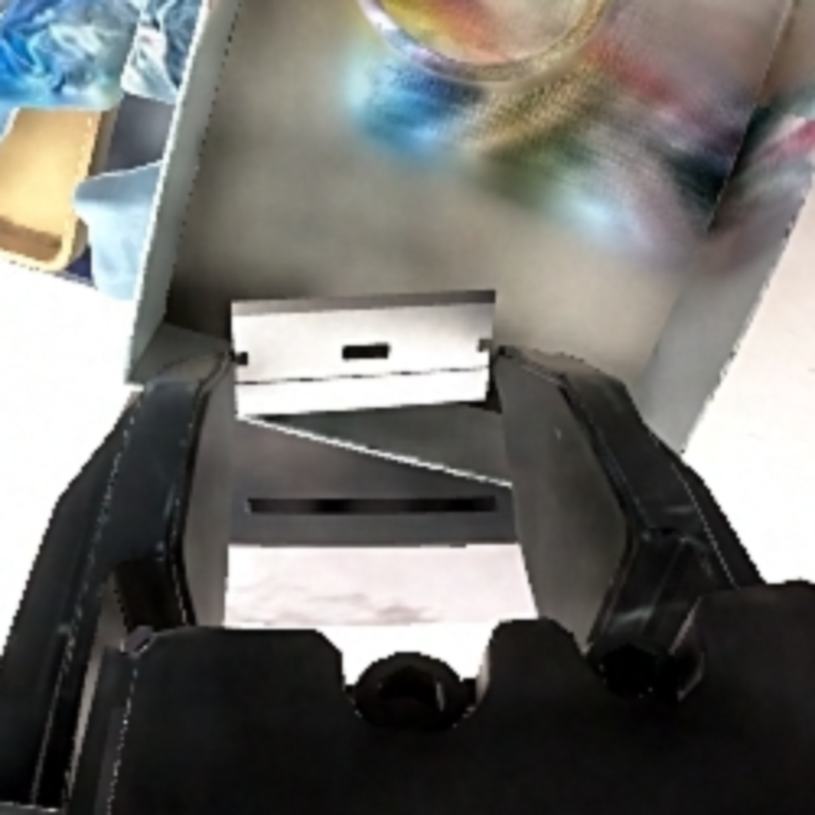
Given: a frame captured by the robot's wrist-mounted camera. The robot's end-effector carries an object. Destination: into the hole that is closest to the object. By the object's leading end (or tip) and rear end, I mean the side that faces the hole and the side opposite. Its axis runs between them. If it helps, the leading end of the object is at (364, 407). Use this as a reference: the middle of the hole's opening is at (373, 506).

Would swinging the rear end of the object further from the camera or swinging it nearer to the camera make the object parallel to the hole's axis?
further

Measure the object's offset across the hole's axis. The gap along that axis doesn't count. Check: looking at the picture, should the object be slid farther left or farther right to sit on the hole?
Farther right

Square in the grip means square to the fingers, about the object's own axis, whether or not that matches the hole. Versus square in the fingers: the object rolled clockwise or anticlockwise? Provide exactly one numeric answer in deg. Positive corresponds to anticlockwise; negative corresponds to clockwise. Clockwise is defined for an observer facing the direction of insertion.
6

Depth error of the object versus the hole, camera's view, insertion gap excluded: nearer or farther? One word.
farther

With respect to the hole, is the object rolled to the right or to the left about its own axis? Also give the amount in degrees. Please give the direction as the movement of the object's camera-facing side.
7° right

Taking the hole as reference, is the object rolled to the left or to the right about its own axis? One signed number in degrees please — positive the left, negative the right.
-7
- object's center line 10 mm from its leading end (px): (365, 352)
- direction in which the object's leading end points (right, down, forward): [0.00, 0.87, 0.49]
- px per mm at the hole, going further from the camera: 3.6

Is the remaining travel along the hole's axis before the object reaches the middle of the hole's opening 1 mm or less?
no
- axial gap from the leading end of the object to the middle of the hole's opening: 17.8 mm
